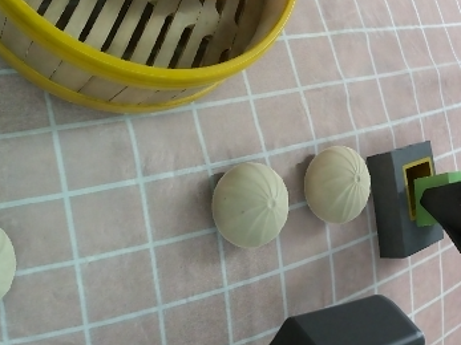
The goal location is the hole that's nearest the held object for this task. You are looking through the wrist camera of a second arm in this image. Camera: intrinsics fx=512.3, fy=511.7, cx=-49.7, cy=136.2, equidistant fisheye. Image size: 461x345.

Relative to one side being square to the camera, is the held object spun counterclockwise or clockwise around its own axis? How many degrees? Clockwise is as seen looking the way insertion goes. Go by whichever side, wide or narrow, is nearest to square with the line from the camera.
0°
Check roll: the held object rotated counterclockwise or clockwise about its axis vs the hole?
Clockwise
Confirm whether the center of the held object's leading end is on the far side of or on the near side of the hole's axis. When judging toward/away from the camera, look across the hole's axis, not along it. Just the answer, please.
Far side
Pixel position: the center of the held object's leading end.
(426, 201)
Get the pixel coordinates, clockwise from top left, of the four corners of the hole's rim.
(405, 168), (428, 160), (435, 206), (412, 216)
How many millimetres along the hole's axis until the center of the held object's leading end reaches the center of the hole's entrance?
2.3 mm
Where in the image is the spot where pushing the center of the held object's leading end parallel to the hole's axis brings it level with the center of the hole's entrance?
(424, 201)
